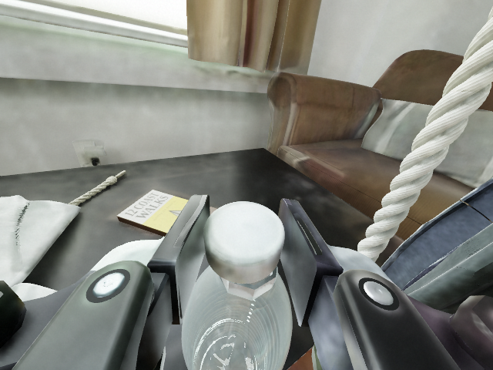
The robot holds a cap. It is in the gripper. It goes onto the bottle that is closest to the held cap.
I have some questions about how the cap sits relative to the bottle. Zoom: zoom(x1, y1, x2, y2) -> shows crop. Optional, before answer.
zoom(190, 200, 310, 320)
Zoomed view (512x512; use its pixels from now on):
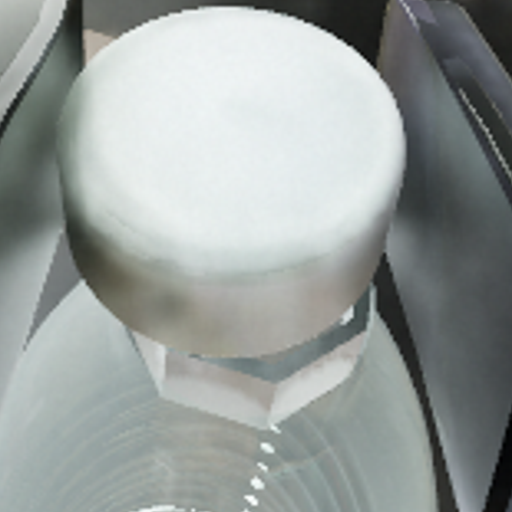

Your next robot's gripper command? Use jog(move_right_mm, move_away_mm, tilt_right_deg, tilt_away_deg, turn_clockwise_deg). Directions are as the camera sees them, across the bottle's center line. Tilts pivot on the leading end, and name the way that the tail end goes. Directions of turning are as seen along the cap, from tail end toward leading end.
jog(3.1, -2.1, 3, 1, 0)

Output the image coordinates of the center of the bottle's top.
(252, 245)

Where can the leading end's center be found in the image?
(227, 197)

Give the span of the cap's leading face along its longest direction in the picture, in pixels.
320 px

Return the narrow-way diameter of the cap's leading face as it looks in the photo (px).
275 px

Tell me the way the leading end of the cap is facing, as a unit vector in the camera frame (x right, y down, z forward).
[-0.05, 0.83, 0.56]

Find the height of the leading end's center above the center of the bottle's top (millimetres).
3.4 mm

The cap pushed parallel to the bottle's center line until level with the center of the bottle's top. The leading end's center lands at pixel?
(223, 219)

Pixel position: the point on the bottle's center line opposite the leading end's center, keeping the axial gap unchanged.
(257, 223)
